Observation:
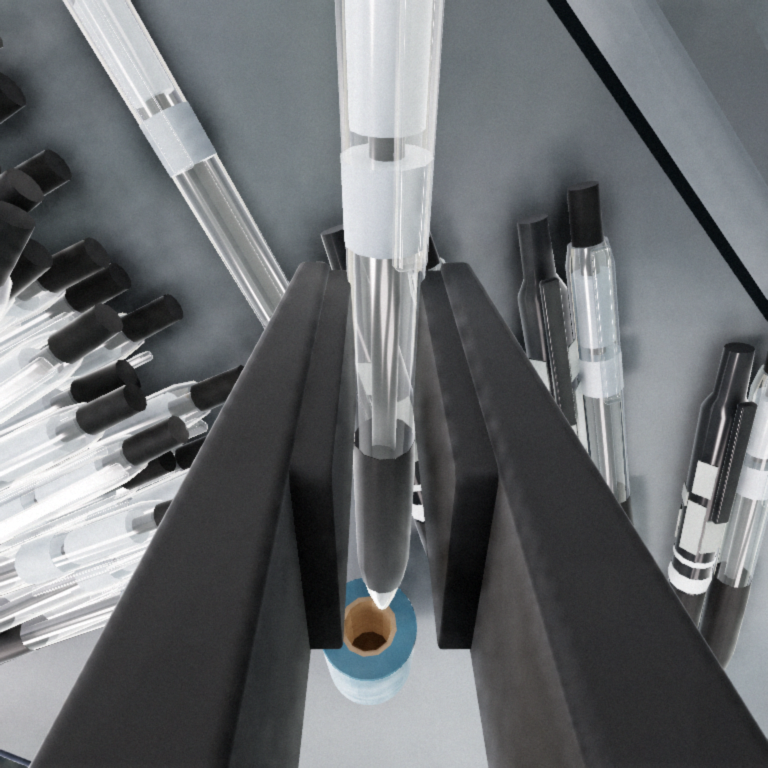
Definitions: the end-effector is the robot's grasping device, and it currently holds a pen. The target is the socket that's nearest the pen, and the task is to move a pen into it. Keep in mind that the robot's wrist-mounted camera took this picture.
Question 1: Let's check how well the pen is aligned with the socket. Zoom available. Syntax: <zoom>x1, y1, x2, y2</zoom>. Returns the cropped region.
<zoom>290, 520, 470, 700</zoom>
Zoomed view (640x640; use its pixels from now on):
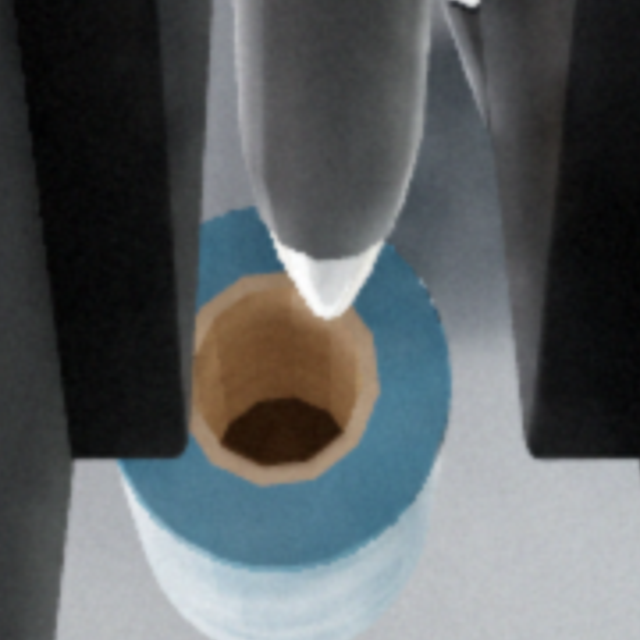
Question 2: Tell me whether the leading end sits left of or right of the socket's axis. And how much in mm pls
3.7 mm right
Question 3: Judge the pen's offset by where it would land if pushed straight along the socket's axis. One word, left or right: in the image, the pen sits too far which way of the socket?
right
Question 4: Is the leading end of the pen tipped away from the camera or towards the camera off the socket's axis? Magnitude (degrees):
10 degrees towards
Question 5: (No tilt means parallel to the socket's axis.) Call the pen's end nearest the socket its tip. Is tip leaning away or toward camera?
toward
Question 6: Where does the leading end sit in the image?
[328, 303]
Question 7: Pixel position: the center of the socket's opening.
[277, 374]
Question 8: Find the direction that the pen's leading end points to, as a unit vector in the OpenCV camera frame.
[-0.01, 0.77, 0.64]
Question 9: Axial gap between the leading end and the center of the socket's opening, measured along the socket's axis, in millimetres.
15.8 mm
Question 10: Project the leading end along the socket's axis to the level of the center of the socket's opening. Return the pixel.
[328, 373]
